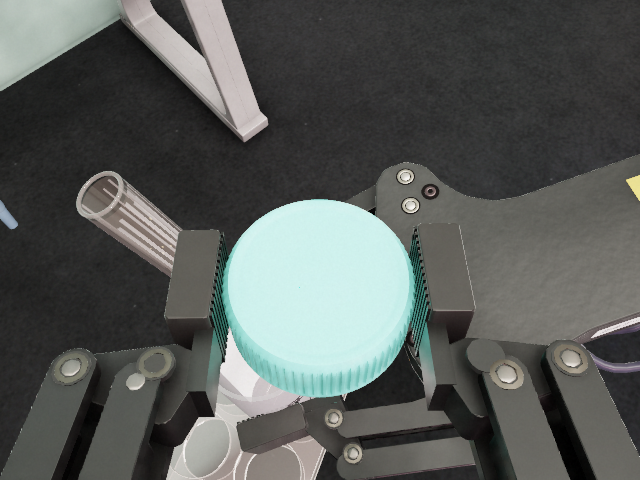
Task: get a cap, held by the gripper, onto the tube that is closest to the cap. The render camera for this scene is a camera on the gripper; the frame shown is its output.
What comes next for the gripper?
Tilt the cap's rear end 3° to the near side, pivoting on its leading end. Shift the cap 1.5 cm left and 0.7 cm to the far side. Then slide it straight on.
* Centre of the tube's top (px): (255, 343)
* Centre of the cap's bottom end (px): (319, 307)
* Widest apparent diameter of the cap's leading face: 179 px
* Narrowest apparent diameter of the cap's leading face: 167 px
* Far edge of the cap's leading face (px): (294, 233)
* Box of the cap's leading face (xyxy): [229, 230, 408, 397]
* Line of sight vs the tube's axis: 17°
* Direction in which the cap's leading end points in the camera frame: [0.01, 0.49, 0.87]
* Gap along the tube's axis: 3.3 cm
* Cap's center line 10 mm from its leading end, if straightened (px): (317, 289)
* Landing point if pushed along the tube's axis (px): (322, 350)
